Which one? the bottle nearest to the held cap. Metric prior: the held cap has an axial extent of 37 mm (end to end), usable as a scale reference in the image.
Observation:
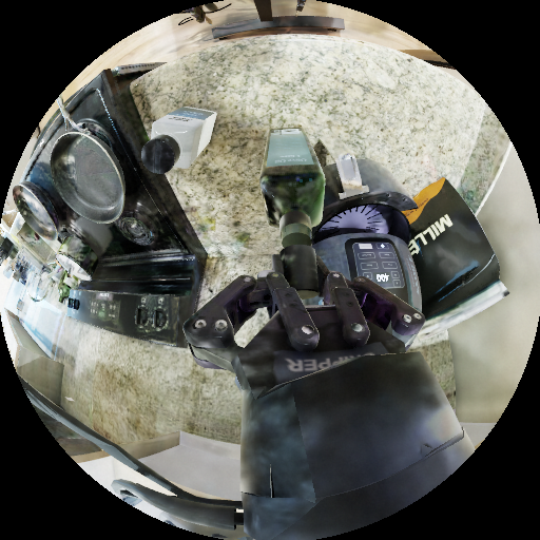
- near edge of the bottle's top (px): (295, 232)
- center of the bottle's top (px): (296, 243)
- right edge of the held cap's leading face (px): (315, 252)
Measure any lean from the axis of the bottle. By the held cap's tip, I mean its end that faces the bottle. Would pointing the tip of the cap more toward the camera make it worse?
Yes
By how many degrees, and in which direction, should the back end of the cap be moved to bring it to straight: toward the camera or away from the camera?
11°, toward the camera
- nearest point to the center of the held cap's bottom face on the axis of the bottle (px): (297, 254)
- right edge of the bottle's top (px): (311, 242)
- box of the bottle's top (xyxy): [281, 232, 311, 252]
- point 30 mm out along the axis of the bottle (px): (298, 270)
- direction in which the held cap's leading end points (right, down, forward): [0.00, -0.92, 0.38]
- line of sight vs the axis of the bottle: 49°
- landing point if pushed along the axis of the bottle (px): (296, 241)
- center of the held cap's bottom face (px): (297, 253)
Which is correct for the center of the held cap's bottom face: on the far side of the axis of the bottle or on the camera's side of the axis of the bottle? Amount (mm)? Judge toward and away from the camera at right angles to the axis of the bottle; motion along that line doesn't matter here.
1.6 mm to the camera's side
